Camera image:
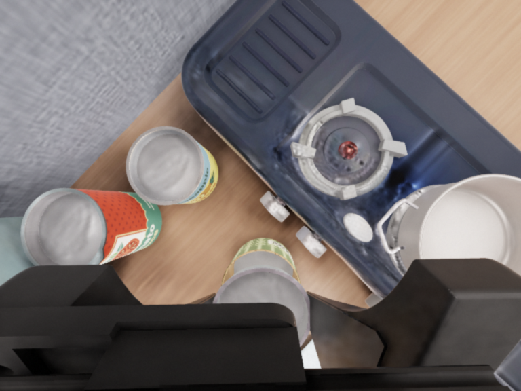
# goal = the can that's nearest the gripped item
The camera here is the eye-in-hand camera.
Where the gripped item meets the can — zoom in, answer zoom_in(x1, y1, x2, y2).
zoom_in(170, 201, 360, 391)
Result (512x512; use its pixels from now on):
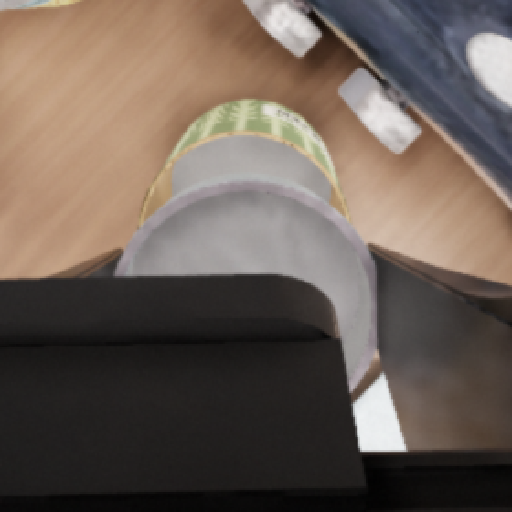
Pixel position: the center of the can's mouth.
(244, 238)
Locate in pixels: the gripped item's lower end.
(245, 285)
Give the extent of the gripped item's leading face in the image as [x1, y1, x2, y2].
[128, 172, 361, 394]
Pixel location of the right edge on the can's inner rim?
(348, 249)
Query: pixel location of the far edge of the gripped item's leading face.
(236, 394)
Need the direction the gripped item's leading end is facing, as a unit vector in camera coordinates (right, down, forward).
[-0.02, -0.08, 1.00]
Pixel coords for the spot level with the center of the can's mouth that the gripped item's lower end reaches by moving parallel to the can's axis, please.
(248, 244)
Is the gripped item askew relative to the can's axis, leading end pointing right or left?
left
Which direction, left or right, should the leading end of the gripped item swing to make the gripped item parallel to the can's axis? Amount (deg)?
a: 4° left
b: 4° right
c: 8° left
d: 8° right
b
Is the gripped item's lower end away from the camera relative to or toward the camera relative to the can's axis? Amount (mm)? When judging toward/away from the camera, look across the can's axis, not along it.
away, 1.4 mm
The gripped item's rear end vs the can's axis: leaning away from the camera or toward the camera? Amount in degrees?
away, 6°
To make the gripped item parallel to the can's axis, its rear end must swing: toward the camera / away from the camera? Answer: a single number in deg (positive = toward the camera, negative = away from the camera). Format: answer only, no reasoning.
6
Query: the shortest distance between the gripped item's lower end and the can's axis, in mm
1.9 mm
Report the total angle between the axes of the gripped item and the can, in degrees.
7°
